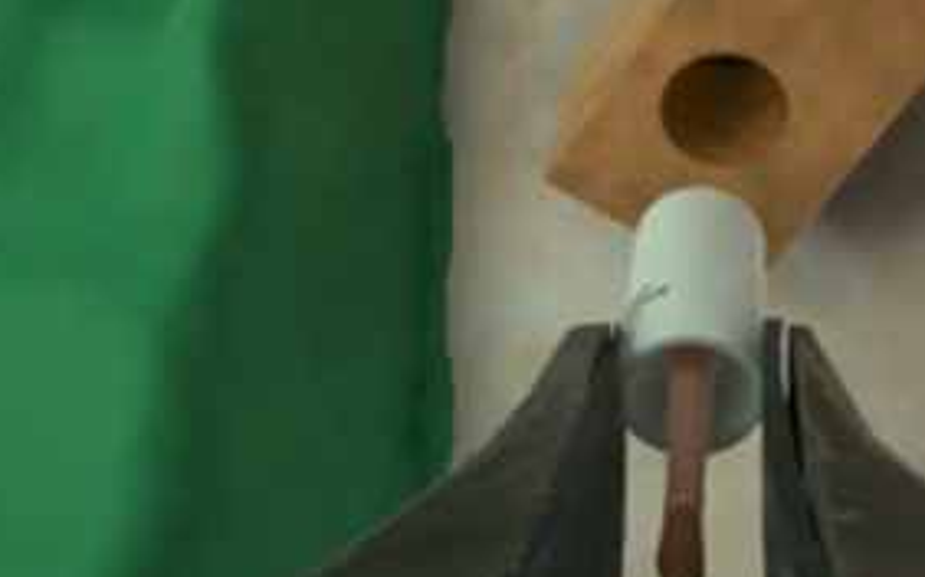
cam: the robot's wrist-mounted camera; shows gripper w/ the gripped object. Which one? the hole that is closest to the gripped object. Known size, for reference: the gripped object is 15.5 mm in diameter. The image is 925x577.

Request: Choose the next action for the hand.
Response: Tilt the gripped object's back end 3° away from the camera, pivoting on its leading end. Move the gripped object 2 mm right and 5 mm towards the camera. Then push it straight in.
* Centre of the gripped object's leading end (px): (700, 240)
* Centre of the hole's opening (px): (724, 111)
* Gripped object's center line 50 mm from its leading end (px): (682, 527)
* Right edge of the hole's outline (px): (788, 113)
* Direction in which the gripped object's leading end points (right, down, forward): [-0.01, -0.45, 0.89]
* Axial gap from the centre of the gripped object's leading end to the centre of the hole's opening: 25 mm
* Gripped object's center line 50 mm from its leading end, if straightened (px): (685, 550)
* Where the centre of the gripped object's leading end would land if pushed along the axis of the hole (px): (705, 139)
